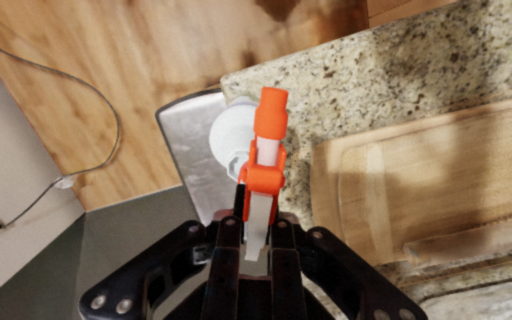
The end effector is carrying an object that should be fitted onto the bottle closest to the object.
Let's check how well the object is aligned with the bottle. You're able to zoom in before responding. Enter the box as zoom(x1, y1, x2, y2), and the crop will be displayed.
zoom(200, 140, 340, 280)
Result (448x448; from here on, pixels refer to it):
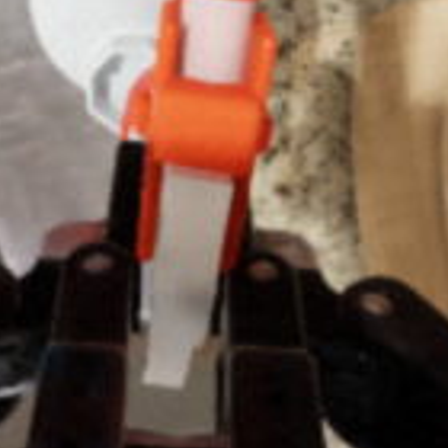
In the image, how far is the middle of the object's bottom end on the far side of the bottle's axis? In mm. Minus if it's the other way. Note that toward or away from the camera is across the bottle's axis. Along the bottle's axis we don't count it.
+2.9
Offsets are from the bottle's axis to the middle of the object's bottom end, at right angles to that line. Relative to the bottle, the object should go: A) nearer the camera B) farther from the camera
A
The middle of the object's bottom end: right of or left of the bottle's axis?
Right
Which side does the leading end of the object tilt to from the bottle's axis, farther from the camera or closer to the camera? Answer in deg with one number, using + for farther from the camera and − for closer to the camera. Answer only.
0
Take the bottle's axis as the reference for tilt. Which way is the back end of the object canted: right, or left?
It's canted left.
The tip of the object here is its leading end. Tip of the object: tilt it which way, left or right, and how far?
2° to the left
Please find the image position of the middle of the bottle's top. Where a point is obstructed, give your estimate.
[133, 91]
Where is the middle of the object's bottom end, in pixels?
[185, 114]
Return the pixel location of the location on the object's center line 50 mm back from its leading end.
[182, 213]
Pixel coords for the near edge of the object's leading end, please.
[187, 56]
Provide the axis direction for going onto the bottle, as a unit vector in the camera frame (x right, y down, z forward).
[-0.02, -0.36, 0.93]
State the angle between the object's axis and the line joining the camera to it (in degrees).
25 deg
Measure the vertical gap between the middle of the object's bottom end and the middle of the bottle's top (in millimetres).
8.0 mm
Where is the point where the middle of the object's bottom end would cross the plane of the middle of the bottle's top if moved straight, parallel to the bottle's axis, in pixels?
[185, 102]
